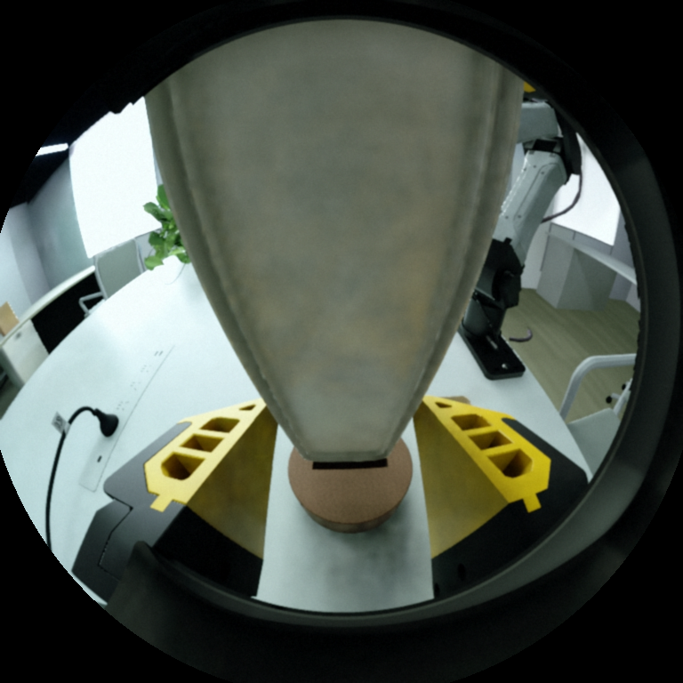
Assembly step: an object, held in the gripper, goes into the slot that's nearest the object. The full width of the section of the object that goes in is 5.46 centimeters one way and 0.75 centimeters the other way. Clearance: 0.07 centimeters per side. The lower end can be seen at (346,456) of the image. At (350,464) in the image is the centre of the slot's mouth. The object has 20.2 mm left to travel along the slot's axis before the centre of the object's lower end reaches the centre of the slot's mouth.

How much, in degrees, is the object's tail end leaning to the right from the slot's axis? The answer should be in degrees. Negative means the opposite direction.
+0.6
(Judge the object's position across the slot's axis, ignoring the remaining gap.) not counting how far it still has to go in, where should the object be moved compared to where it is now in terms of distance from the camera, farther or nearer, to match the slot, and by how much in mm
farther, 4 mm
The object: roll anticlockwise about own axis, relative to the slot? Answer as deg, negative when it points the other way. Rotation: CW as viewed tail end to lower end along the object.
+0.1
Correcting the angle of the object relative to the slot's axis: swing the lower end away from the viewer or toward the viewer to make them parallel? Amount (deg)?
13.7° toward
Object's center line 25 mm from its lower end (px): (345,446)
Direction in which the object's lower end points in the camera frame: [0.02, 0.64, 0.76]
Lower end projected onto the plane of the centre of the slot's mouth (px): (346,468)
